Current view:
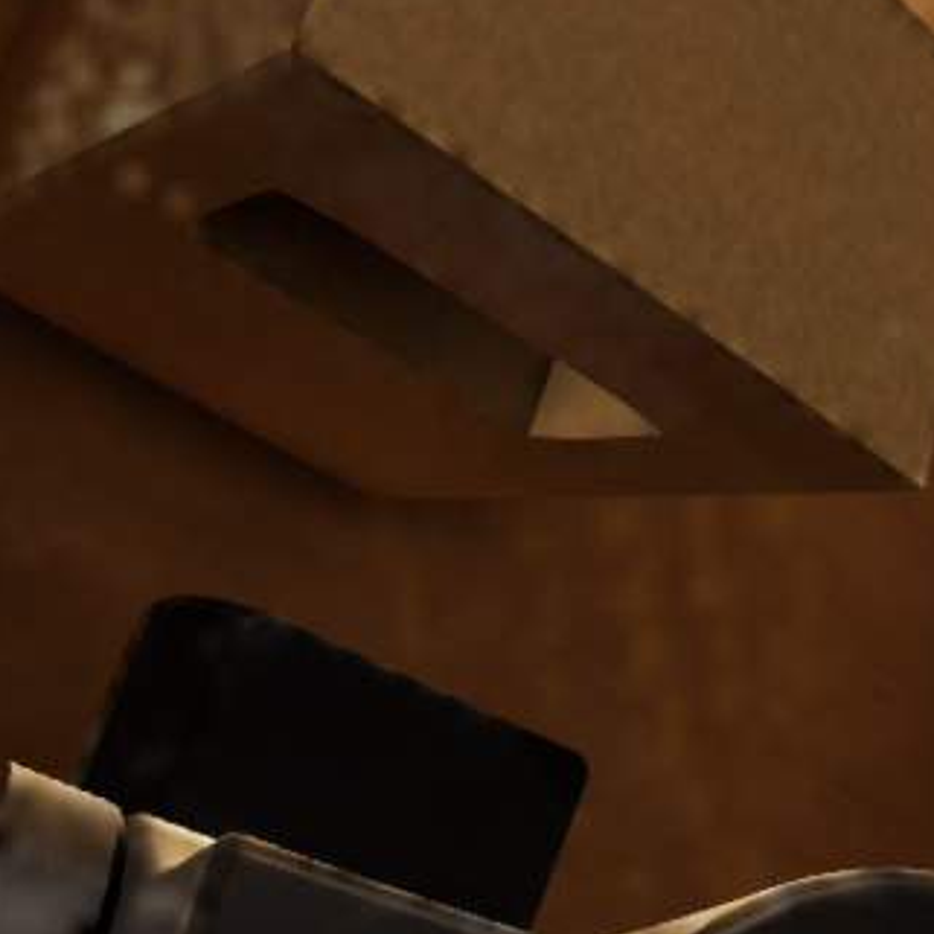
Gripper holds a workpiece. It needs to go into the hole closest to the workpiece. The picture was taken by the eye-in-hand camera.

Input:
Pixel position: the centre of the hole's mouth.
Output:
[425, 330]
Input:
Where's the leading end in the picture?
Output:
[382, 673]
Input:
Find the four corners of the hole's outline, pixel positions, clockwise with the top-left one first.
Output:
[169, 224], [282, 185], [672, 434], [533, 441]
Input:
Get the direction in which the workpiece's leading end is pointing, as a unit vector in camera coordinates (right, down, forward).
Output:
[0.36, -0.89, 0.29]
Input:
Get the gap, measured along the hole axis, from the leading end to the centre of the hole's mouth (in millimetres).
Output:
32 mm
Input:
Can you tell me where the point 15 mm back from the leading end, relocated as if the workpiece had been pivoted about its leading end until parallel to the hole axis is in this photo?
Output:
[323, 829]
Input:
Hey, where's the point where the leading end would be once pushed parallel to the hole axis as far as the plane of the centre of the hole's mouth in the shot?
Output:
[499, 356]
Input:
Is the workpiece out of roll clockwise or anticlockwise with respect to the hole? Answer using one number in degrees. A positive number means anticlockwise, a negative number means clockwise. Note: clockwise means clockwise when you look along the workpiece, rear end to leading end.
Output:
-7
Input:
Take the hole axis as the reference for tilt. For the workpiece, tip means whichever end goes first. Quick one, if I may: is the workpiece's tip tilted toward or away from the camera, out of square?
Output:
Toward
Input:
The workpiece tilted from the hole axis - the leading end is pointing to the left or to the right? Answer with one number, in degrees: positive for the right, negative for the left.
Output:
1
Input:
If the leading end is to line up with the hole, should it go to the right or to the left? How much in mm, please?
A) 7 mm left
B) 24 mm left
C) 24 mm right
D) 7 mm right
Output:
A
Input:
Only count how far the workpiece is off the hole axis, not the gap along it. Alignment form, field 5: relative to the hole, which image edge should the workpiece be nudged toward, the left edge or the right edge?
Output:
Left edge
